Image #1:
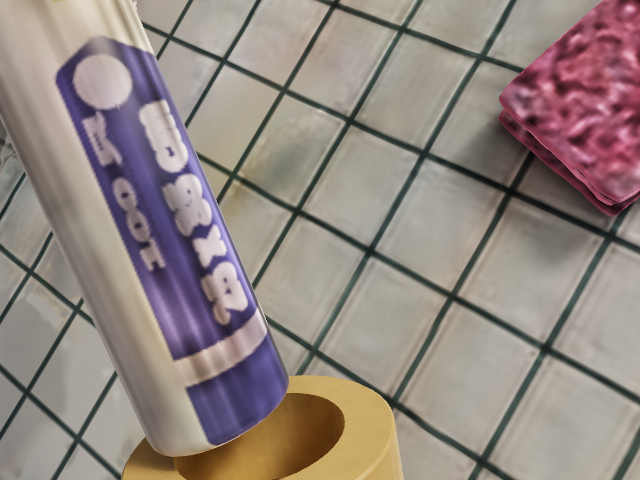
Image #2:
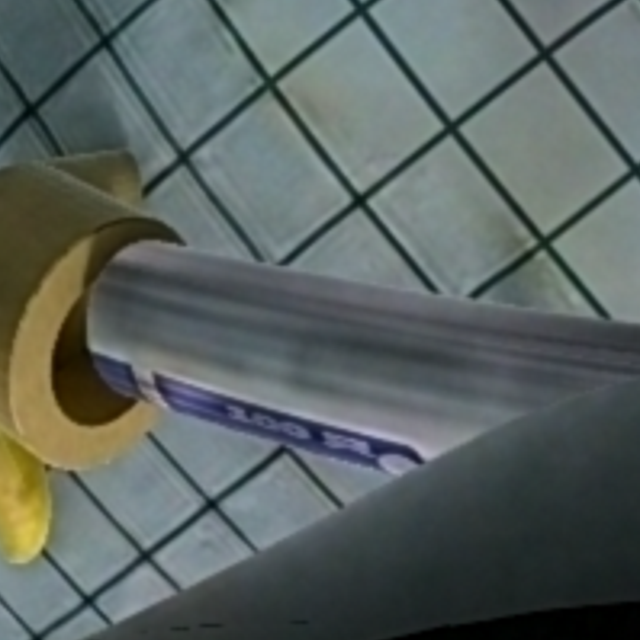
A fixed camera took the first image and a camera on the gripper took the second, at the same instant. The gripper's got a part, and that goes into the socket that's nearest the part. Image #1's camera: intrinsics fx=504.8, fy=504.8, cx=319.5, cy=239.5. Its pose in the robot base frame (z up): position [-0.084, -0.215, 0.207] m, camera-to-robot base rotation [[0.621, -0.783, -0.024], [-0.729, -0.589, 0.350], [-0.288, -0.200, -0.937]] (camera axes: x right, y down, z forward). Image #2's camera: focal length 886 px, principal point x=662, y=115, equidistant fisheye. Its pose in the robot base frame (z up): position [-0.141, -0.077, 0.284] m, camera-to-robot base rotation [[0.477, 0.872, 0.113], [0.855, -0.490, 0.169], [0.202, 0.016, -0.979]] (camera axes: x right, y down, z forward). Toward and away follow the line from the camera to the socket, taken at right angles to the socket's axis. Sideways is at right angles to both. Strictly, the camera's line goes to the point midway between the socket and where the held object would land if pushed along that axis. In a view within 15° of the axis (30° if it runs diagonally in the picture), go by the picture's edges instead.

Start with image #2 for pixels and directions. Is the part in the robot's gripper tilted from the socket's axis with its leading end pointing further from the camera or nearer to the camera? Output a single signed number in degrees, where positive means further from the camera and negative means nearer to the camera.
7
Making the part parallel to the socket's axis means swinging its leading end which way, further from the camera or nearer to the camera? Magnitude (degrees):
7° nearer
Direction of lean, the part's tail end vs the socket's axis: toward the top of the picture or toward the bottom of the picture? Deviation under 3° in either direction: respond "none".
up
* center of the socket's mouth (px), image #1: x=260, y=433
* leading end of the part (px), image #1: x=225, y=415
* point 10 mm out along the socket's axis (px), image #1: x=253, y=396
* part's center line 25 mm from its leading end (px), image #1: x=188, y=329
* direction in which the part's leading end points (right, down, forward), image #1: [0.36, 0.92, 0.12]
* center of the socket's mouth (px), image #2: x=114, y=348
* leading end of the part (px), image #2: x=136, y=316
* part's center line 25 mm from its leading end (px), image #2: x=211, y=337
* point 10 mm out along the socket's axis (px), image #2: x=141, y=365
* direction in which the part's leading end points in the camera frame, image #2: [-0.98, -0.07, 0.21]
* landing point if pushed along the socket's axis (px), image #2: x=126, y=310
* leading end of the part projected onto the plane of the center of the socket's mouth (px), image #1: x=228, y=429
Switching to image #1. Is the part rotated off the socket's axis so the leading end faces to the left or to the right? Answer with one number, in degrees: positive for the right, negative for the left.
11
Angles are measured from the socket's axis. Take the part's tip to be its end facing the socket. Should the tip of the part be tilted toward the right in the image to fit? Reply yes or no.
no
